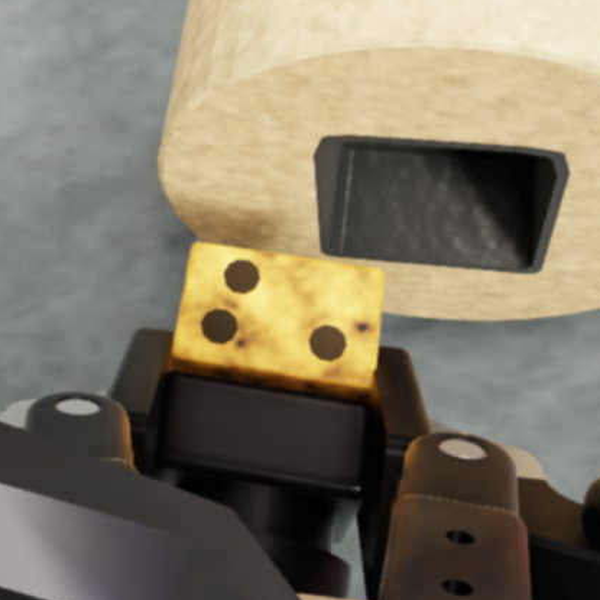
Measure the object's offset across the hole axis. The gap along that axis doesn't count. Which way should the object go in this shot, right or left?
It should go right.

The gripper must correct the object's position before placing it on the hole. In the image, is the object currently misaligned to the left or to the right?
To the left

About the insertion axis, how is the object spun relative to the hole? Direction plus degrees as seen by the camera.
CW 6.9°

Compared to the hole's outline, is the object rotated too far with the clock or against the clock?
with
